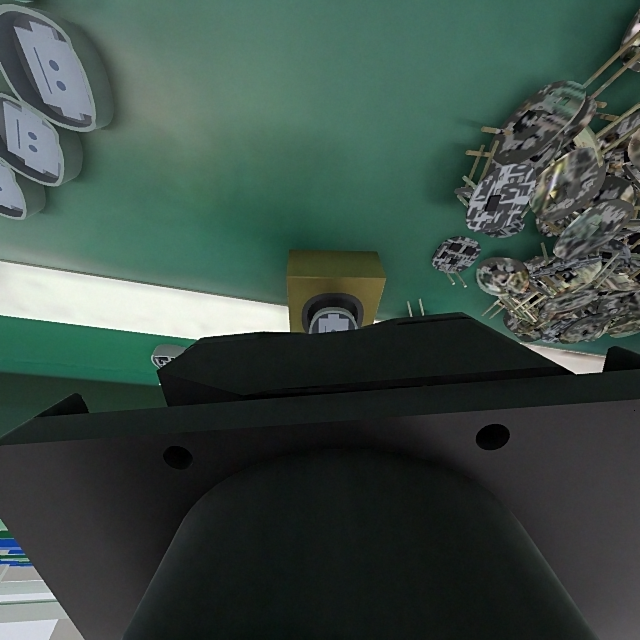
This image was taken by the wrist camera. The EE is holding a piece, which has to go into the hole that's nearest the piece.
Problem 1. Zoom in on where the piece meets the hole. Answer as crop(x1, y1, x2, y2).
crop(290, 280, 390, 380)
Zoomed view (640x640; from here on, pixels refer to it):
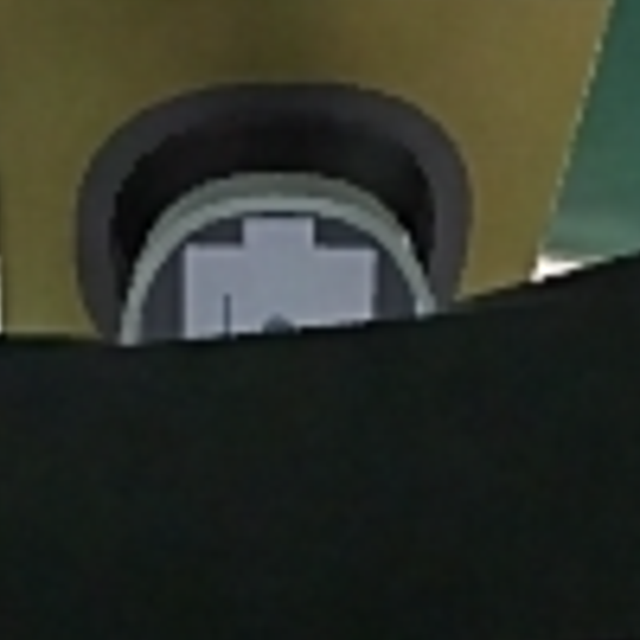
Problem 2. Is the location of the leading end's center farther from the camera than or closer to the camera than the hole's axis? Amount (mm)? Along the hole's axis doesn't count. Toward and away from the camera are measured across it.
Farther, 0.4 mm
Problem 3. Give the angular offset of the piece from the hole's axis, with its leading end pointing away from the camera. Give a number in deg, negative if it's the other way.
32
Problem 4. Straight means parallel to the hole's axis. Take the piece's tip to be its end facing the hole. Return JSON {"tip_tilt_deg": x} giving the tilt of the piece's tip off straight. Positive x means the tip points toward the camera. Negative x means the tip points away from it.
{"tip_tilt_deg": -32}
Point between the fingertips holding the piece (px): (283, 401)
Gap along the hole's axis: 9.7 mm
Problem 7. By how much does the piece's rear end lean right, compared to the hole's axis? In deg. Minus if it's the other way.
-1
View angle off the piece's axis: 17°
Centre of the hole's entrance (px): (271, 252)
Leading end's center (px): (277, 337)
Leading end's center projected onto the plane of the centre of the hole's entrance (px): (270, 255)
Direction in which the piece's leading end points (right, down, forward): [0.04, -0.25, 0.97]
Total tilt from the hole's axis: 32°
